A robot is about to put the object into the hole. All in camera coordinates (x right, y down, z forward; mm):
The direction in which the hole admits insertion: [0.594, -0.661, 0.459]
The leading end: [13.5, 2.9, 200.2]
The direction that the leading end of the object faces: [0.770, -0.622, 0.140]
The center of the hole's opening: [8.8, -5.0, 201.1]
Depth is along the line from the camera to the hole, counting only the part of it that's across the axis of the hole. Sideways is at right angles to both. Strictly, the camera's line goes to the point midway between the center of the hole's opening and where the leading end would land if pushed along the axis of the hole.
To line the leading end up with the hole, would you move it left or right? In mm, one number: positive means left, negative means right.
9

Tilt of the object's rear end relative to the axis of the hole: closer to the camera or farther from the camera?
Farther

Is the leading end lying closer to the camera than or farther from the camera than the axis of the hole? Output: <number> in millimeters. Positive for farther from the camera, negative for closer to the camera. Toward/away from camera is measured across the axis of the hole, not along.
1

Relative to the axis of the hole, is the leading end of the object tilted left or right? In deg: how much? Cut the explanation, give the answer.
10 degrees right
